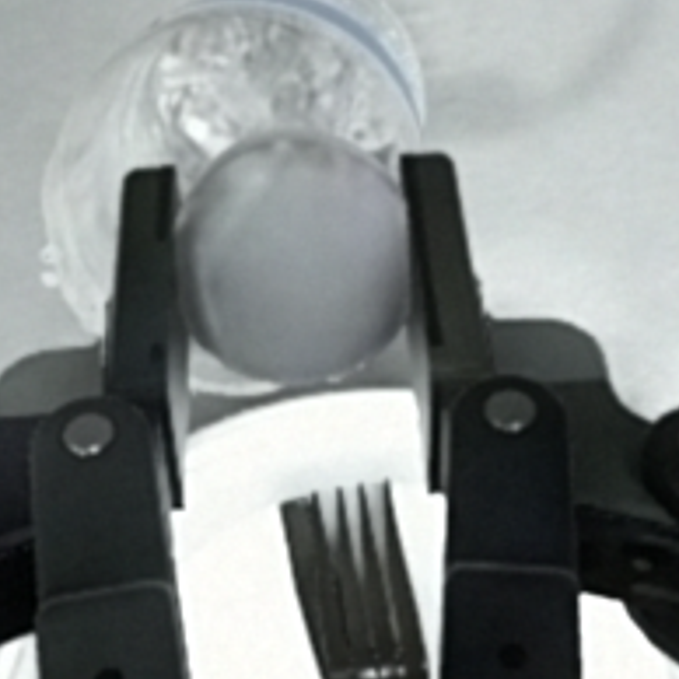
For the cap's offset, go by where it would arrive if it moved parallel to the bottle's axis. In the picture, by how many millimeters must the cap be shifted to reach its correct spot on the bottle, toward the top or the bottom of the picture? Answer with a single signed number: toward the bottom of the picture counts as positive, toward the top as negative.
+6.9 mm

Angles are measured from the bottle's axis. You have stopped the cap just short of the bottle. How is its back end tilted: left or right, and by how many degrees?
Right, 4°

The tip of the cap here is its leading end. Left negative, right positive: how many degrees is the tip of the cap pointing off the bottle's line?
-4°

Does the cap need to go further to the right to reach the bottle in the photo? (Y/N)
N

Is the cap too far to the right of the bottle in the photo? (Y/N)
Y

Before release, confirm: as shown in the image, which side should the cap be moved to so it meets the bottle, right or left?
Left
